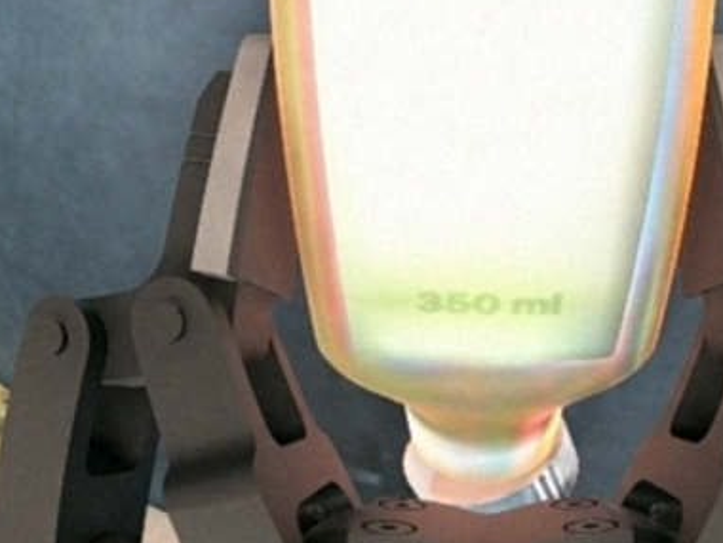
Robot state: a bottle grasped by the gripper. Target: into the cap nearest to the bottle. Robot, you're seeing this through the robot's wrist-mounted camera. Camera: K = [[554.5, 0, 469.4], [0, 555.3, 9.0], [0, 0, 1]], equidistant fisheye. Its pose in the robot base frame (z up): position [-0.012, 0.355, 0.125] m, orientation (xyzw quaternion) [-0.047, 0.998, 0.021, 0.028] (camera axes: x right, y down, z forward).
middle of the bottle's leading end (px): (483, 426)
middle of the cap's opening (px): (481, 443)
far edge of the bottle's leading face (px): (464, 378)
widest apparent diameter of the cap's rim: 154 px
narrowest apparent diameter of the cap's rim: 99 px
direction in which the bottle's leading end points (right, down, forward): [0.00, 0.98, 0.20]
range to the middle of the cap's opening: 14.7 cm
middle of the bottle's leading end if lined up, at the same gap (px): (472, 423)
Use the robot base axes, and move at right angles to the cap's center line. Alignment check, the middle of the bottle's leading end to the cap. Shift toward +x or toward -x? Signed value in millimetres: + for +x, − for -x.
2.5
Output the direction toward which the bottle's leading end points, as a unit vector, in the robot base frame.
[-0.08, 0.98, -0.16]
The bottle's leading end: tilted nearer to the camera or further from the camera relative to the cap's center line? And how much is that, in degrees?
further, 15°
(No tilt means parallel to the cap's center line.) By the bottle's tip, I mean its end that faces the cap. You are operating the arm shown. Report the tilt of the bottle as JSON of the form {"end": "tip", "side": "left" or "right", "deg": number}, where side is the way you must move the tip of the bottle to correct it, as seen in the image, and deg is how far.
{"end": "tip", "side": "right", "deg": 14}
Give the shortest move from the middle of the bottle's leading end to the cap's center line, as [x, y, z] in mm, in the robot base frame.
[2.5, 1.1, -1.6]
